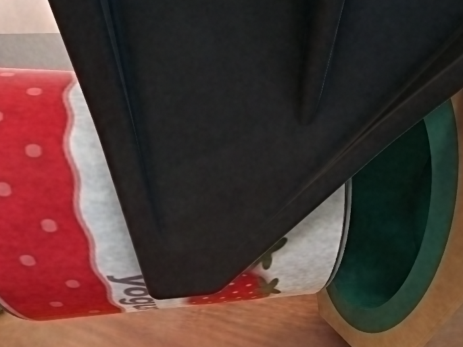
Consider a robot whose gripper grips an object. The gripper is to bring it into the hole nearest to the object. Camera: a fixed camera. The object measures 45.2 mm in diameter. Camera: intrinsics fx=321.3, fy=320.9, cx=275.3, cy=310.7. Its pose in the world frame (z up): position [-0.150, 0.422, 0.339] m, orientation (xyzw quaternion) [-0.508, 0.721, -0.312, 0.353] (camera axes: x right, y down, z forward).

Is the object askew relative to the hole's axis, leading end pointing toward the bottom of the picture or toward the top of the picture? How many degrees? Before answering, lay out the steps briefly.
Leading end at (310, 198)
50 mm back along its center line: (79, 206)
If it were straight, that would be at (77, 198)
The difference has a component of 8.5 px toward the bottom of the picture
At about 5.25 px/mm, that's 8.5 / 5.25 = 1.6 mm
Its tail end leans asin(1.6 / 50) = 2° that way, so its leading end points toward the top of the picture
Final answer: up, 2°

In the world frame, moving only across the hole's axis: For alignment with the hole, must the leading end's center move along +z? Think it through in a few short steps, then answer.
Move toward the bottom of the picture ≈ 1.9 mm, along [-0.22, 0.24, -0.94]
Move to the far side ≈ -4.1 mm, along [0.98, 0.06, -0.22]
z: 1.9 × -0.94 + -4.1 × -0.22 = -0.9 mm
Final answer: no

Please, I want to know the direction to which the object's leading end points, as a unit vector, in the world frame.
[0.00, -0.98, -0.22]

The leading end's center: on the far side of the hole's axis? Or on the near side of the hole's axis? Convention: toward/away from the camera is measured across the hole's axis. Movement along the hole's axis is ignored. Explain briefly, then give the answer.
Leading end at (310, 198), hole at (359, 207)
Gap along the axis ≈ 10.8 mm
Pushed straight in, it lands at (351, 198)
Its miss has a component of 8.0 px to the far side
Scale that way ≈ 1.95 px/mm
Offset = 8.0 / 1.95 = 4.1 mm
Final answer: far side

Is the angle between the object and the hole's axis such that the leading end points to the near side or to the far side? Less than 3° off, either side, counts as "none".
none

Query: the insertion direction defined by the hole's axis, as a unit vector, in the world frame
[0.00, -0.97, -0.25]

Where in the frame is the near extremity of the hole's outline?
(429, 208)

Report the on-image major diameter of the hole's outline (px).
229 px

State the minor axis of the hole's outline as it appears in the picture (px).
108 px

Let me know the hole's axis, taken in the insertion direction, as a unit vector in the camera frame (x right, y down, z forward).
[0.97, -0.08, 0.23]
